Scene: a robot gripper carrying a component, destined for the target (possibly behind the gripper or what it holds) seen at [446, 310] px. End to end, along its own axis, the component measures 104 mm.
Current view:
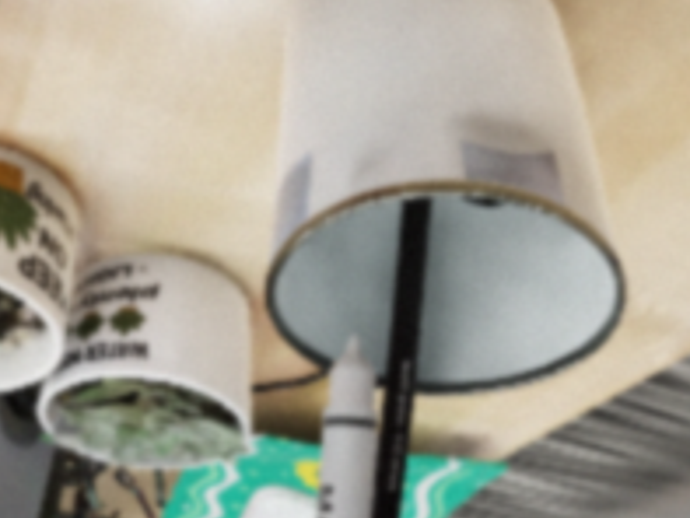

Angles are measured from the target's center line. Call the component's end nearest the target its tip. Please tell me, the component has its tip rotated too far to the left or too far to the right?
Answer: Too far to the right.
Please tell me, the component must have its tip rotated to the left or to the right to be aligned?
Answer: To the left.
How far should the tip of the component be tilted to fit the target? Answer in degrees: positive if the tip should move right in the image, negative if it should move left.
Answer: -3.2°
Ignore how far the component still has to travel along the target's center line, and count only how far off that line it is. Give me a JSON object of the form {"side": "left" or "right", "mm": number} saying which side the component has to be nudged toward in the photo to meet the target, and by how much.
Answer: {"side": "right", "mm": 19}
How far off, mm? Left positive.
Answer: 19 mm
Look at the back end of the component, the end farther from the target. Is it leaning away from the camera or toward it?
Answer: Away
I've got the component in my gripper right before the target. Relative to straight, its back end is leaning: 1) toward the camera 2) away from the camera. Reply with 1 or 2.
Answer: 2
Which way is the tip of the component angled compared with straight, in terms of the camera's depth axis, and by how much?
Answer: Toward the camera, 20.7°
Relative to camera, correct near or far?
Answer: Far
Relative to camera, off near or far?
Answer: Near
